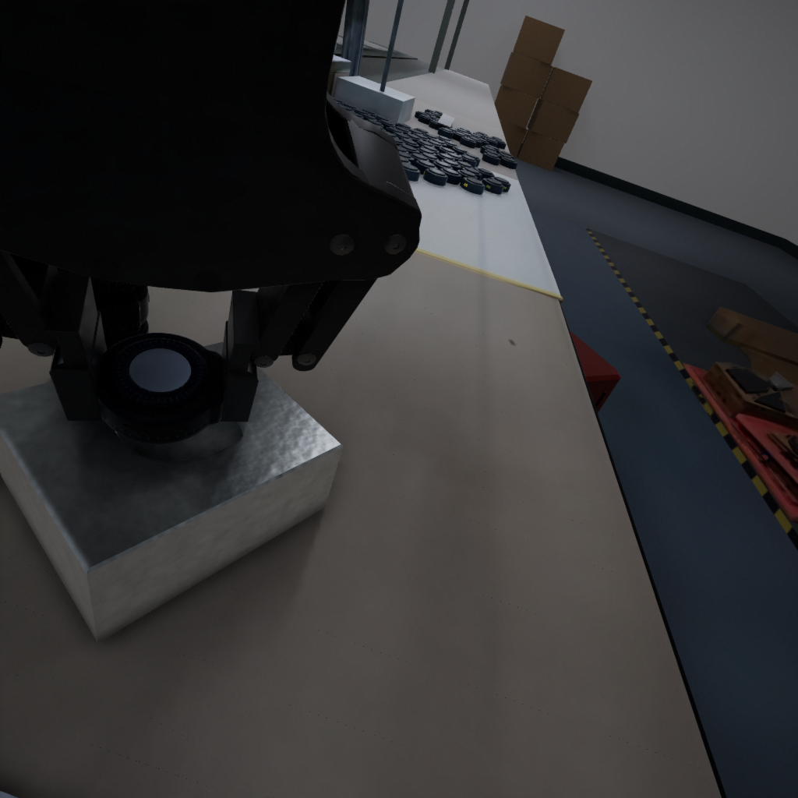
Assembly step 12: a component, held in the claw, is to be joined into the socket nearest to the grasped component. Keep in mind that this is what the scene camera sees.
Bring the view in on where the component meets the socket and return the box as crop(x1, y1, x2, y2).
crop(0, 180, 350, 530)
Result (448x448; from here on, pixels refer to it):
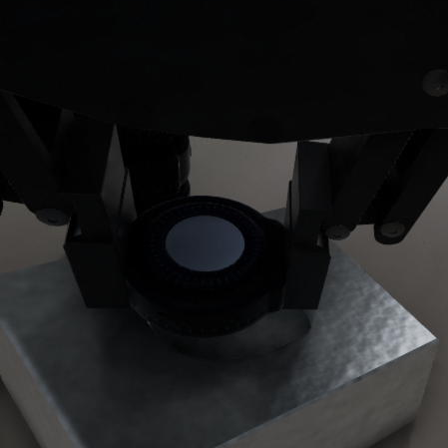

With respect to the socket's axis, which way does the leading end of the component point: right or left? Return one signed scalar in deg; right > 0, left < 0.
1

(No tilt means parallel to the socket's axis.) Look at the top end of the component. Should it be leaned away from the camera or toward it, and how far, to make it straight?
Away from the camera, 15 degrees

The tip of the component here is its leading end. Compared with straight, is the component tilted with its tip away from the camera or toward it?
It's tilted with its tip away from the camera.
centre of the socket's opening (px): x=234, y=306
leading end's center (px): x=212, y=278
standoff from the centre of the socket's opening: 6.4 mm
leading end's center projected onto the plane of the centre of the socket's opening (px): x=212, y=301
